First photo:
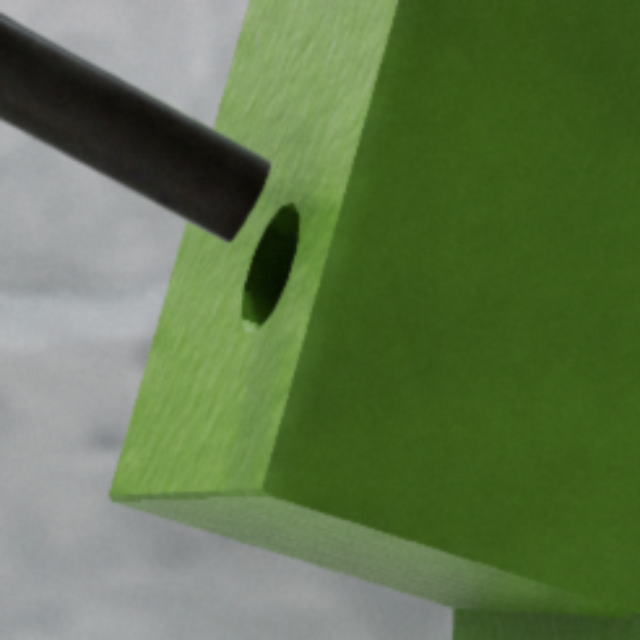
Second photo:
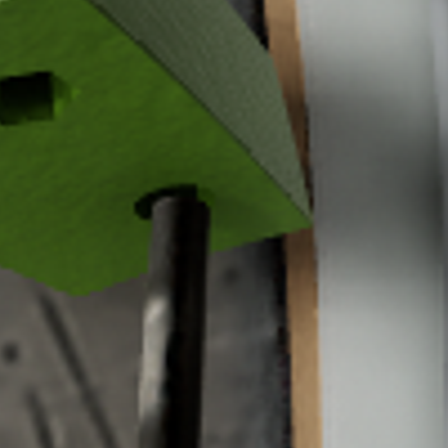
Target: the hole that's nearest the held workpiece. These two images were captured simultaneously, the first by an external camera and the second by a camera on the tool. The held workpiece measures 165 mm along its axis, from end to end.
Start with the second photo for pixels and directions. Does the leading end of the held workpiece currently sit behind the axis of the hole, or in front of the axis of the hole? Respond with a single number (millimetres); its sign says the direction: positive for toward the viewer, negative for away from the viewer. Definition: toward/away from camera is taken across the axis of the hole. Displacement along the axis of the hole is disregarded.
4.2
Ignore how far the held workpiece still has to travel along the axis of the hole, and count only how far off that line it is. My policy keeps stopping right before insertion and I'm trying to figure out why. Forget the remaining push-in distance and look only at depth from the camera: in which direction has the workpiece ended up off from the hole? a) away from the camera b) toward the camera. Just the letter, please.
b
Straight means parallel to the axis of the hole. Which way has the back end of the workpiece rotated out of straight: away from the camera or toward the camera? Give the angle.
Toward the camera, 7°
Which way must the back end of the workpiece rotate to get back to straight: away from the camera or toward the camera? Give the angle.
Away from the camera, 7°
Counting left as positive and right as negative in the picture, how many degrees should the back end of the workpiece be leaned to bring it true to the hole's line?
-10°
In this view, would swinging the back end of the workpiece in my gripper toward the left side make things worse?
Yes
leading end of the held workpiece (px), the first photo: [249, 202]
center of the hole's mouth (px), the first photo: [269, 268]
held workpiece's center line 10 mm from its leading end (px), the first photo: [129, 136]
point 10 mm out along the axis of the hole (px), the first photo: [146, 224]
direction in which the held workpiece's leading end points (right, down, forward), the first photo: [0.86, 0.44, 0.26]
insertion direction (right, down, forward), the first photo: [0.88, 0.27, 0.40]
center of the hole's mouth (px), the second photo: [175, 204]
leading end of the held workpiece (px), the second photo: [181, 211]
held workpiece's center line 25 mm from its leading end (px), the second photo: [171, 388]
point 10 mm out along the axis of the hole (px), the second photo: [187, 269]
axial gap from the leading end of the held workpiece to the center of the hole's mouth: 3.5 mm
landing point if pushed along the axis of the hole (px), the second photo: [176, 188]
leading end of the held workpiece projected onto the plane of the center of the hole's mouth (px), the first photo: [292, 217]
